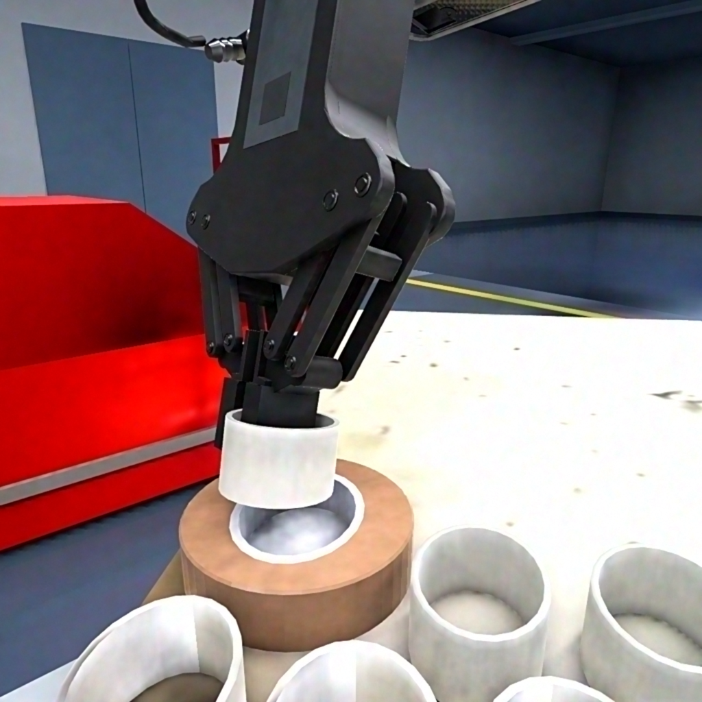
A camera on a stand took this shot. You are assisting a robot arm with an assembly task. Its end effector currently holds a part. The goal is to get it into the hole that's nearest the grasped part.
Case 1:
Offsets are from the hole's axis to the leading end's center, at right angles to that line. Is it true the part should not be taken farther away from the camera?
Yes
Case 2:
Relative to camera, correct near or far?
Near
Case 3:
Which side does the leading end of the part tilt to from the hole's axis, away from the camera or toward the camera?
toward
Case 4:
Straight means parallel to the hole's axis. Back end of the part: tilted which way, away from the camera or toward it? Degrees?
Away from the camera, 15°
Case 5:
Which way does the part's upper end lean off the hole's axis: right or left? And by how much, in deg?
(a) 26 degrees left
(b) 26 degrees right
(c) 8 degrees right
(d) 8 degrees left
c
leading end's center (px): (277, 488)
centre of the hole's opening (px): (298, 510)
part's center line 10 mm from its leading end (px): (281, 448)
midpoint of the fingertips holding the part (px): (258, 466)
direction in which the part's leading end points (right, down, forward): [-0.10, 0.99, 0.03]
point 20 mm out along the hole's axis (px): (296, 437)
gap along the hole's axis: 5.1 mm
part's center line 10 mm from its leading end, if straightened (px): (275, 452)
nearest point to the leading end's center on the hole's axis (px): (298, 492)
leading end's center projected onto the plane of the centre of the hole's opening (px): (278, 505)
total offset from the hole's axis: 5.7 mm
